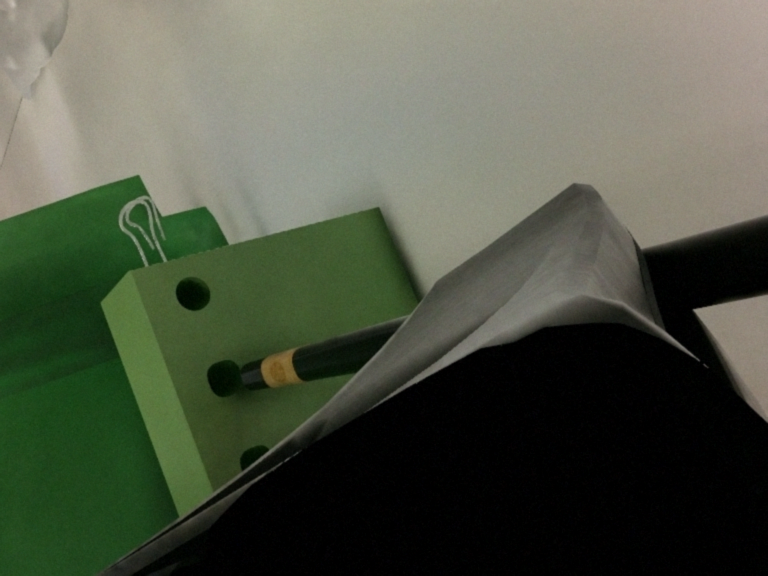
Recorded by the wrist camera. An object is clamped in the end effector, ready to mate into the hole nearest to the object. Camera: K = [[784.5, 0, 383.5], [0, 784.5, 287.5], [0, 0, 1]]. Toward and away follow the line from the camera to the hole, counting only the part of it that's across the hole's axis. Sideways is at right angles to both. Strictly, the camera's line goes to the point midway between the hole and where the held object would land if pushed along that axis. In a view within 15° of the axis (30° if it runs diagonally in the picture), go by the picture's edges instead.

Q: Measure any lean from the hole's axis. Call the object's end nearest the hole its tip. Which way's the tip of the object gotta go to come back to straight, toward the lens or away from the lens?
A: Toward
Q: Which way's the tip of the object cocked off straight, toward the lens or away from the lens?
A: Away
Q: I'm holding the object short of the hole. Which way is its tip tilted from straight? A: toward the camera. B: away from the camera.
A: B
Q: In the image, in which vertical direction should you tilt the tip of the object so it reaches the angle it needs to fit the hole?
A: Down
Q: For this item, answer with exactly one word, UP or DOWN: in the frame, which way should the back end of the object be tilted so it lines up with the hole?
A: UP
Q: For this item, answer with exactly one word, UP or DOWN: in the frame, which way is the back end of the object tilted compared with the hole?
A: DOWN
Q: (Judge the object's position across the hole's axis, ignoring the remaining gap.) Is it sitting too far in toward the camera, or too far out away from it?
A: Too far out away from it
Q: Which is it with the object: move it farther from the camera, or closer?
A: Move it closer to the camera, 5.9 mm.
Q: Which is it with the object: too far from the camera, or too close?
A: Too far from the camera, 5.9 mm.
